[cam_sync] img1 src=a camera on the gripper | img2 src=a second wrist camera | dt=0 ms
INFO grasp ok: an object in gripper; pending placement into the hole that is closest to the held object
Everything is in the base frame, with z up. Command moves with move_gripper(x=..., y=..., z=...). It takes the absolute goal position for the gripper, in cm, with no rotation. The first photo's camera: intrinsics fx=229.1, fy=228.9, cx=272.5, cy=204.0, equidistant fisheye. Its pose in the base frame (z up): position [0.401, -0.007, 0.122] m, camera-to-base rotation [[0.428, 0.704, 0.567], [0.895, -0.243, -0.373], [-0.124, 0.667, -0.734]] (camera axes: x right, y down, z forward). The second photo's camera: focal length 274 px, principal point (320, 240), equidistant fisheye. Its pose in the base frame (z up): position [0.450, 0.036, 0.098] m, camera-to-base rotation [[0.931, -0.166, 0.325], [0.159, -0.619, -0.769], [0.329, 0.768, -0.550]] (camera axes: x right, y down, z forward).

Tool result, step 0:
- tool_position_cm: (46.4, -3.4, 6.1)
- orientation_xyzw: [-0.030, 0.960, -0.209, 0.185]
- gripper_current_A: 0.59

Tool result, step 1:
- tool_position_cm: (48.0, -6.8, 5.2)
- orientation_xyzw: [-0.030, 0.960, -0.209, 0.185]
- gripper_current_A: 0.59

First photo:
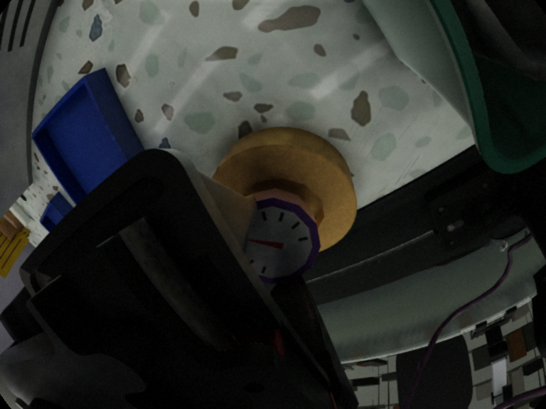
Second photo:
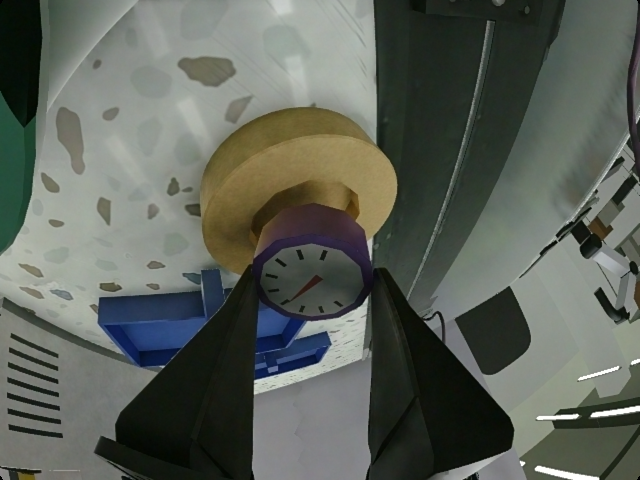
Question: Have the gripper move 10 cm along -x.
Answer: move_gripper(x=38.0, y=-6.8, z=5.2)
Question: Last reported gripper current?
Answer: 0.59 A
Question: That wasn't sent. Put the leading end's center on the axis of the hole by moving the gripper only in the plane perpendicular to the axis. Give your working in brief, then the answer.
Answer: Now at (48.0, -6.8, 5.2)
Move by (0.1, 0.2, 0.0)
x: 48.0 + 0.1 = 48.1
y: -6.8 + 0.2 = -6.6
z: 5.2 + 0.0 = 5.2
Answer: move_gripper(x=48.1, y=-6.6, z=5.2)
